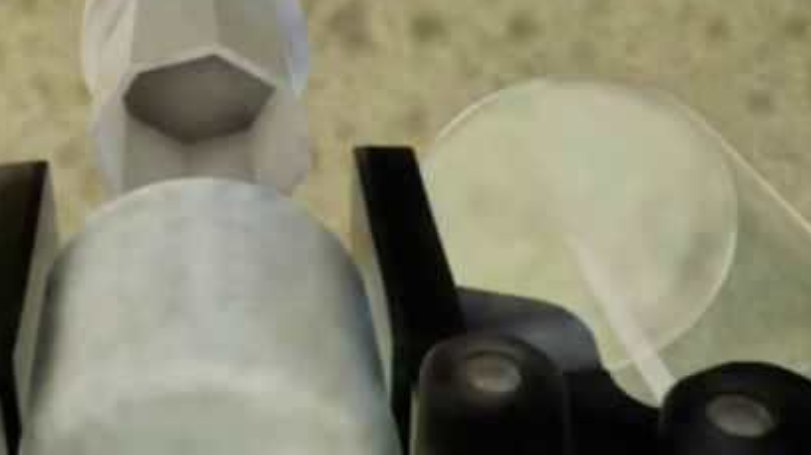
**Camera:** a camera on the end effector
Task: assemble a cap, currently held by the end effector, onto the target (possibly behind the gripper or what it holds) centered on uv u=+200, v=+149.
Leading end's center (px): [204, 312]
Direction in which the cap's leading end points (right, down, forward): [0.02, -0.34, 0.94]
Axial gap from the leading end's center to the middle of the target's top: 35 mm
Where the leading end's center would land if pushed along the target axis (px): [199, 176]

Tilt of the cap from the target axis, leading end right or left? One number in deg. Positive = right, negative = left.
1

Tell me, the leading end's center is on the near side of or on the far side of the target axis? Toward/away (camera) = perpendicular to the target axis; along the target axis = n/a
Far side

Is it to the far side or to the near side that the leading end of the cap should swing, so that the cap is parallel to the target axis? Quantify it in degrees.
1 degree to the far side
